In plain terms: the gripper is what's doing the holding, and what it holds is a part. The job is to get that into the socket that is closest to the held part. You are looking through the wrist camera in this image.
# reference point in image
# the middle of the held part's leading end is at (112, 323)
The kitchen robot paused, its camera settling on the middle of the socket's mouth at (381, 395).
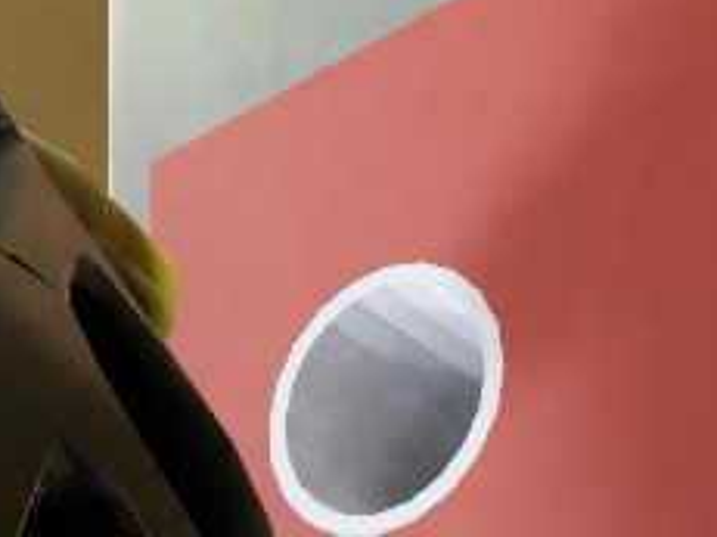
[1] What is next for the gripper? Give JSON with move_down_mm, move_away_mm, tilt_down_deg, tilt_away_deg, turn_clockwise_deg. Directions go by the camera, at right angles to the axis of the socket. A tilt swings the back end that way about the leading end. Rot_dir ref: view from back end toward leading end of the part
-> {"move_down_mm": -4.1, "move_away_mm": 1.8, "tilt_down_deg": -1, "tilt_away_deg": 0, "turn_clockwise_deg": 0}
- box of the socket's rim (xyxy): [284, 282, 484, 515]
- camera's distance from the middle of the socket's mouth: 11.9 cm
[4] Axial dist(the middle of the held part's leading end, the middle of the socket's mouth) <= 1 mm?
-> no
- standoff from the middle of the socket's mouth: 16.4 mm
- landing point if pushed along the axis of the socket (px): (360, 487)
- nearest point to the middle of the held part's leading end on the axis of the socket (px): (139, 230)
